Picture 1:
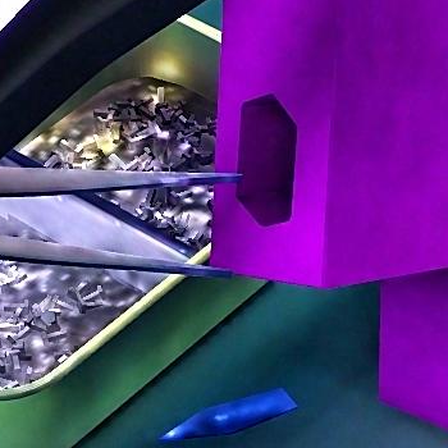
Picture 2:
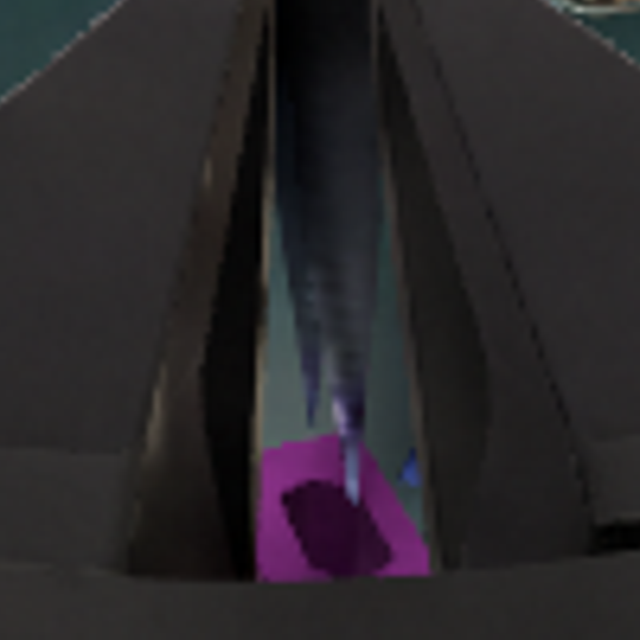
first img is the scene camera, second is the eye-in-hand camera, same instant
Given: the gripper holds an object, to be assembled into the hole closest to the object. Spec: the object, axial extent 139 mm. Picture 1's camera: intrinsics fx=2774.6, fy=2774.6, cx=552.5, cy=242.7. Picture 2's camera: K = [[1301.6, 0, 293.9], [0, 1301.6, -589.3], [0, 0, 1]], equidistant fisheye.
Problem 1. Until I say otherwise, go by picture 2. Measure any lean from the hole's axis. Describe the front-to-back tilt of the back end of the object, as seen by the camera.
Leaning toward the camera

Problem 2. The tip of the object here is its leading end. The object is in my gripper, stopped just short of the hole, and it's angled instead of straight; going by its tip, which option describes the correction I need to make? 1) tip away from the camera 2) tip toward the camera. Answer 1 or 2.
2

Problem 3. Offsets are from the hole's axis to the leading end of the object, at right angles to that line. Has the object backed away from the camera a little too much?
Yes
